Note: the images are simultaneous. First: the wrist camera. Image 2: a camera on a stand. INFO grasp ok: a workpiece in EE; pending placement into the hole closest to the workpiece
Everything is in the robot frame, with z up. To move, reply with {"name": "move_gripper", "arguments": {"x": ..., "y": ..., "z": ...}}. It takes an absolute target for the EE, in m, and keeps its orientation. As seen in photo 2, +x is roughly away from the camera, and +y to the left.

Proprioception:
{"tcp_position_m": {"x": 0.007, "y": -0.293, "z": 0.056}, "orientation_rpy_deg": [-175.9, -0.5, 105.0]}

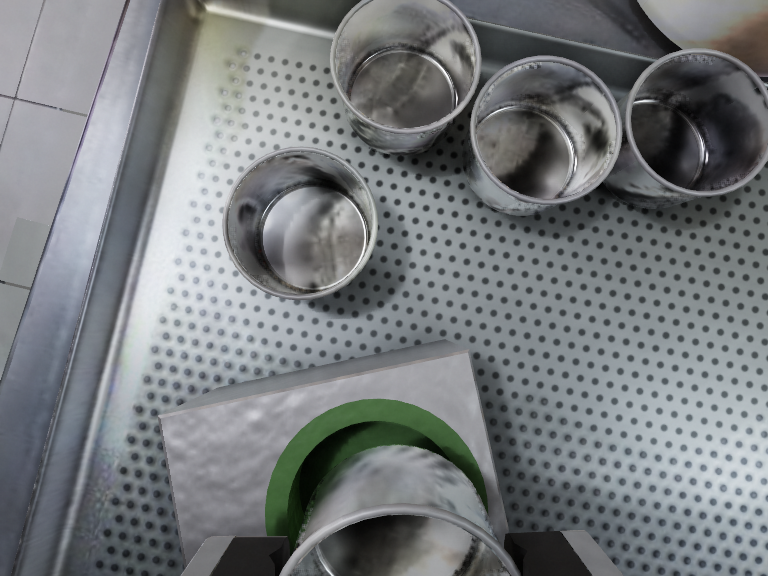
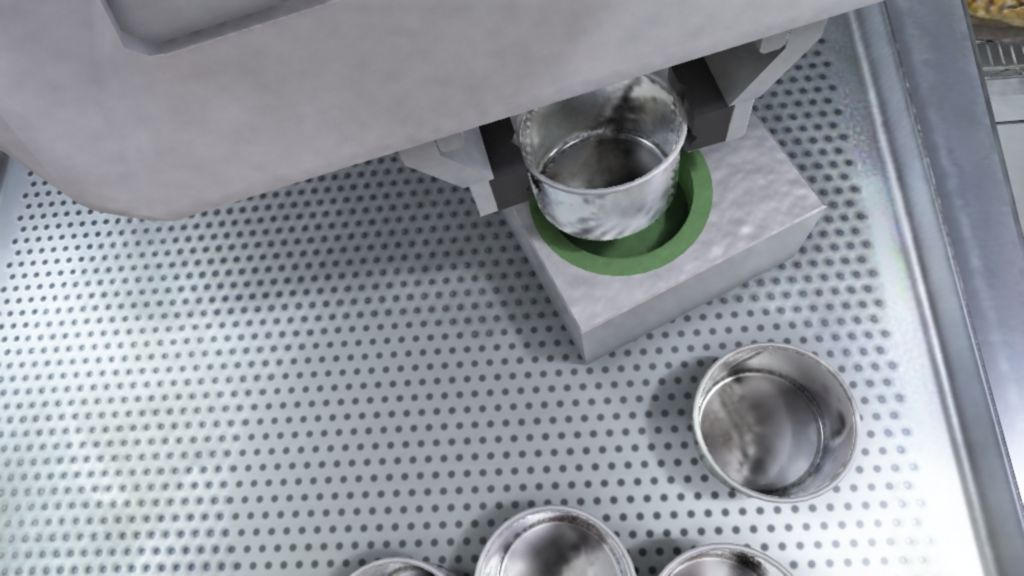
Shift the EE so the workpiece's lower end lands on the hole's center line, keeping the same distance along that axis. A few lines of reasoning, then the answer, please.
Now at {"x": 0.007, "y": -0.293, "z": 0.056}
Move by {"x": 0.001, "y": -0.004, "z": 0.000}
x: 0.007 + 0.001 = 0.008
y: -0.293 - 0.004 = -0.297
z: 0.056 + 0.000 = 0.056
Answer: {"name": "move_gripper", "arguments": {"x": 0.008, "y": -0.297, "z": 0.056}}
